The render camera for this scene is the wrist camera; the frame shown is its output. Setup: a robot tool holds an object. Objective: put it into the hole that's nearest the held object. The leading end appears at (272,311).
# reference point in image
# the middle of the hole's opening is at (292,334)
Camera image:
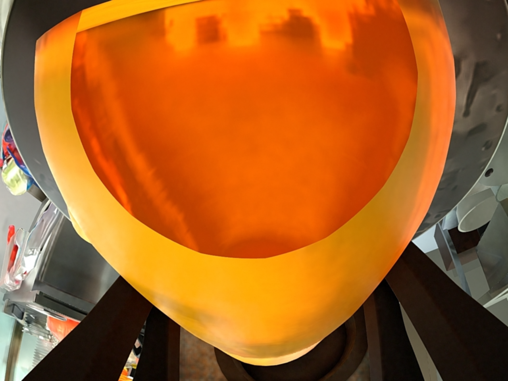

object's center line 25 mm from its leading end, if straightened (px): (267,290)
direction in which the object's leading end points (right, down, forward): [0.09, 0.74, 0.66]
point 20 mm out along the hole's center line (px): (293,325)
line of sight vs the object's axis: 22°
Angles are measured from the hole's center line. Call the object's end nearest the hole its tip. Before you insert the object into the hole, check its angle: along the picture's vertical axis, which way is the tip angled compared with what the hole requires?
Down
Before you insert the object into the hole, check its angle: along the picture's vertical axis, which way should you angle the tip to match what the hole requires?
Up
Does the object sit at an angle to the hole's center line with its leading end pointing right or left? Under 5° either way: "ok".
ok
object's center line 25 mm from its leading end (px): (269,279)
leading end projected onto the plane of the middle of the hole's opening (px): (273,315)
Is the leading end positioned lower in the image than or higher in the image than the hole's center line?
higher
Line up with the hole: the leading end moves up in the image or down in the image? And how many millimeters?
8.1 mm down
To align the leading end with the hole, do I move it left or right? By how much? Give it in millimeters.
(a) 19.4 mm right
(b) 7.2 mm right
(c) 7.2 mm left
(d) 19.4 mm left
b
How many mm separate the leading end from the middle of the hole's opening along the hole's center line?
Unclear from nearly end-on: roughly 0 to 11 mm. A look from the side would settle it.
